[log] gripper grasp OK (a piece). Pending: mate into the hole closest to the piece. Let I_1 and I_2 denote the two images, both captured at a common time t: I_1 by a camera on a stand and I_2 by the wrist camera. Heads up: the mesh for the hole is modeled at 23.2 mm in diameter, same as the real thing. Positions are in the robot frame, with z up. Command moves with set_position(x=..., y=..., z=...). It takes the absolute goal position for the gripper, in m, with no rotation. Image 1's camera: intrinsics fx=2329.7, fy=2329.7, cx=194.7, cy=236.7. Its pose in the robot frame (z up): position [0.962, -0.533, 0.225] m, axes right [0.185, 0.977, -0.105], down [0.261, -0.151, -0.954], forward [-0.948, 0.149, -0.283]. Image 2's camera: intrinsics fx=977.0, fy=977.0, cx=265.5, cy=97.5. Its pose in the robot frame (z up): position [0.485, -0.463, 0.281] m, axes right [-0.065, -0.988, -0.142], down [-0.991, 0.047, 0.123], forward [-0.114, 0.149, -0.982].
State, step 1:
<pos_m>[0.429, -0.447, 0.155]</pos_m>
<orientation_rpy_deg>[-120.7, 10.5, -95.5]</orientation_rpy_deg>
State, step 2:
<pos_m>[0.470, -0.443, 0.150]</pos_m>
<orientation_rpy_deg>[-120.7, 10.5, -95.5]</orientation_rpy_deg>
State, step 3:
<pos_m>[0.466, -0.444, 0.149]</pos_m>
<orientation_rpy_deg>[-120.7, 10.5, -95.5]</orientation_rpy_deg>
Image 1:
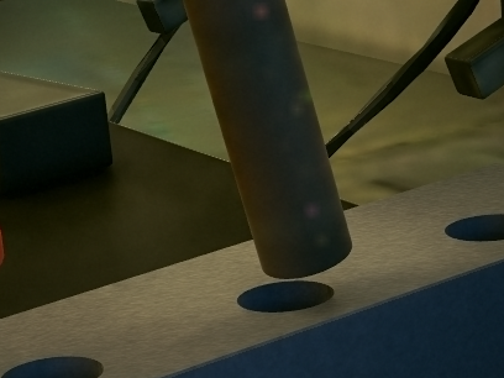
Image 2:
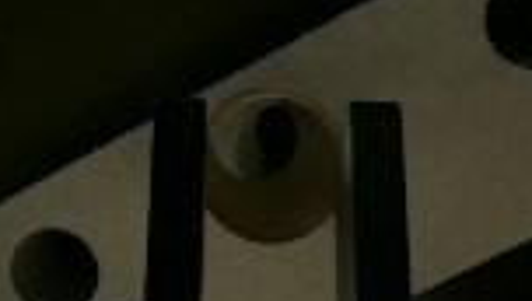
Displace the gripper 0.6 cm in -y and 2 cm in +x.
set_position(x=0.486, y=-0.450, z=0.149)
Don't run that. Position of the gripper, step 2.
[0.470, -0.443, 0.150]
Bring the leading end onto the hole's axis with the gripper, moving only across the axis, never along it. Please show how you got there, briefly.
Now at [0.466, -0.444, 0.149]
Move by [-0.006, -0.005, 0.000]
x: 0.466 - 0.006 = 0.460
y: -0.444 - 0.005 = -0.449
z: 0.149 + 0.000 = 0.149
=> set_position(x=0.460, y=-0.449, z=0.149)
